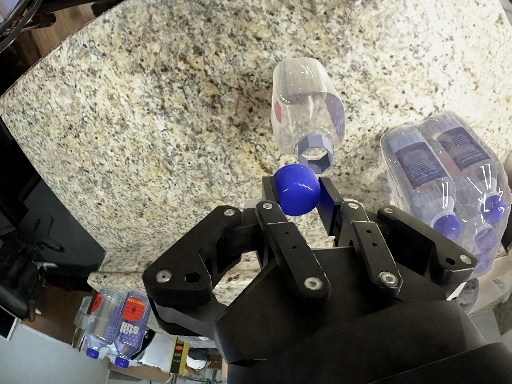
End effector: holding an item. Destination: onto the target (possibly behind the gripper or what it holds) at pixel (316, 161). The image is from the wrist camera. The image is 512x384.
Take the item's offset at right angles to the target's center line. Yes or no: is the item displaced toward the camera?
No
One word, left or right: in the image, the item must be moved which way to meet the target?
right
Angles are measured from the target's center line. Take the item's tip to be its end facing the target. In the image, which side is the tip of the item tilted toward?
Left
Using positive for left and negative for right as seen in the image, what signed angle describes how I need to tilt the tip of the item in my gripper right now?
-7°
